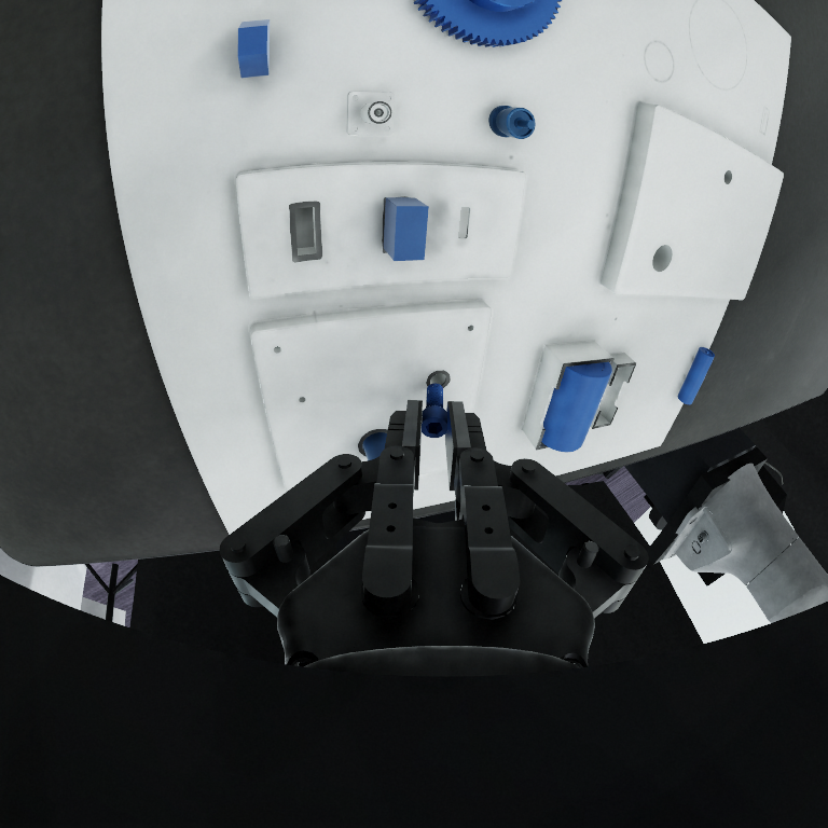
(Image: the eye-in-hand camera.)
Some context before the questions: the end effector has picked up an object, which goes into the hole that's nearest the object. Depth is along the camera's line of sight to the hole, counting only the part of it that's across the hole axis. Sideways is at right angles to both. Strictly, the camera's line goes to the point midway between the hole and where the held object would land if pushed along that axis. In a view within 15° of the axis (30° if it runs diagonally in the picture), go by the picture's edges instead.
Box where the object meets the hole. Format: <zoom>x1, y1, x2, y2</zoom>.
<zoom>410, 340, 520, 450</zoom>
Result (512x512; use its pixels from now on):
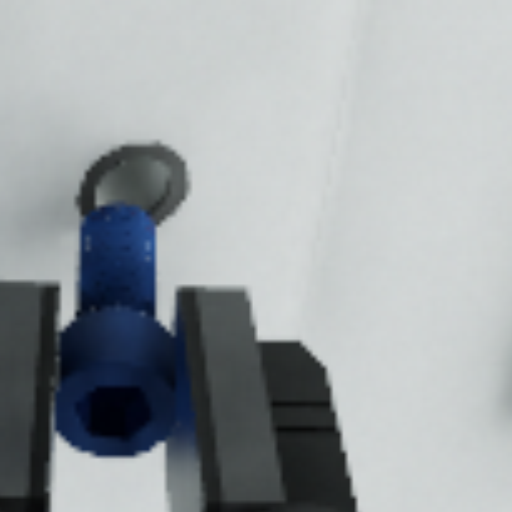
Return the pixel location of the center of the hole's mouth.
(133, 190)
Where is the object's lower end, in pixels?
(117, 230)
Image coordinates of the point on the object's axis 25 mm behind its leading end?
(113, 386)
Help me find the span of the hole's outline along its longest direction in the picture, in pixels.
80 px
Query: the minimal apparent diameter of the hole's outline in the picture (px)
60 px
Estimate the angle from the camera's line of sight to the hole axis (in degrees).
41 degrees
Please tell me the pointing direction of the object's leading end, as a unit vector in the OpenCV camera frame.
[0.05, -0.65, 0.76]
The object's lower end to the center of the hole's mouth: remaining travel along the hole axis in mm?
5.6 mm
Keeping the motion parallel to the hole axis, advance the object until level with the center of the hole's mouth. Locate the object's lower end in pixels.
(100, 199)
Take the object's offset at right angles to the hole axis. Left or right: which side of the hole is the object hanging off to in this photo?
left
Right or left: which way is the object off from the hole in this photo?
It's off to the left.
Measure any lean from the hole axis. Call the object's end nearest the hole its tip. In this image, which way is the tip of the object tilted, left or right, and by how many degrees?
Right, 18 degrees
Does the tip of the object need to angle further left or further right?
Further left
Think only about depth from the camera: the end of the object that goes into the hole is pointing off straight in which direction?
Away from the camera
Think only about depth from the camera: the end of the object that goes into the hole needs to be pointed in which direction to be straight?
Toward the camera
